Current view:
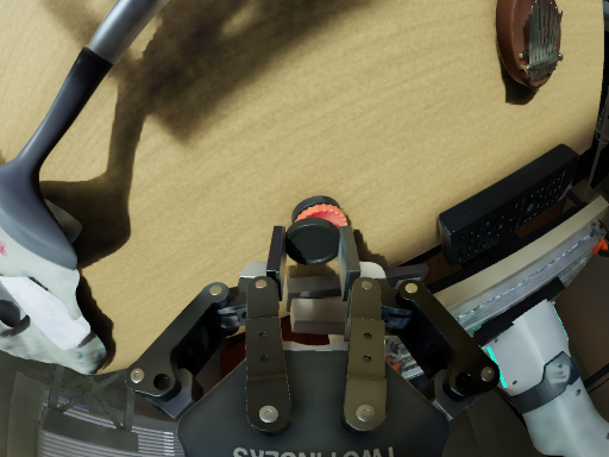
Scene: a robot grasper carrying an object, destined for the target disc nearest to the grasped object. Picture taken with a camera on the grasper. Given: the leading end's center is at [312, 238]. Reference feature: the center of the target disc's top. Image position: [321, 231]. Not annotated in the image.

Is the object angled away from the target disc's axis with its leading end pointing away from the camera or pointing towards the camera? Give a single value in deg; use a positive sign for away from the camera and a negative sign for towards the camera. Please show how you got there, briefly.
Leading end at [312, 238]
10 mm back along its center line: [312, 251]
If it were straight, that would be at [316, 251]
The difference has a component of 1.2 px towards the camera
At about 1.18 px/mm, that's 1.2 / 1.18 = 1.0 mm
Its back end leans asin(1.0 / 10) = 6° that way, so its leading end points away from the camera
=> 6
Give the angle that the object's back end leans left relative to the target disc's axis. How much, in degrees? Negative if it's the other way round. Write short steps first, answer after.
Leading end at [312, 238]
10 mm back along its center line: [312, 251]
If it were straight, that would be at [316, 251]
The difference has a component of 3.3 px left
At about 1.84 px/mm, that's 3.3 / 1.84 = 1.8 mm
Its back end leans asin(1.8 / 10) = 10° that way, so its leading end points right
=> 10
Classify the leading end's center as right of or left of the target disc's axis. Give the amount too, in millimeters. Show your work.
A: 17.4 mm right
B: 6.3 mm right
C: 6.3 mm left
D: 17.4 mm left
Leading end at [312, 238], target disc at [321, 231]
Gap along the axis ≈ 5.6 mm
Pushed straight on, it lands at [311, 232]
Its miss has a component of 10.7 px left
Scale that way ≈ 1.7 px/mm
Offset = 10.7 / 1.7 = 6.3 mm
=> C
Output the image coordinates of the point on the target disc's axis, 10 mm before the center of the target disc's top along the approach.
[325, 243]
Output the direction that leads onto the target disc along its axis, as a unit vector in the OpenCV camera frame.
[-0.18, -0.68, 0.71]
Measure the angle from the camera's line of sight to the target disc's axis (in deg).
46
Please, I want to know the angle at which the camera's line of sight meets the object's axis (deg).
43
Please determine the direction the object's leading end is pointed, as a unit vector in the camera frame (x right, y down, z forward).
[0.02, -0.65, 0.76]
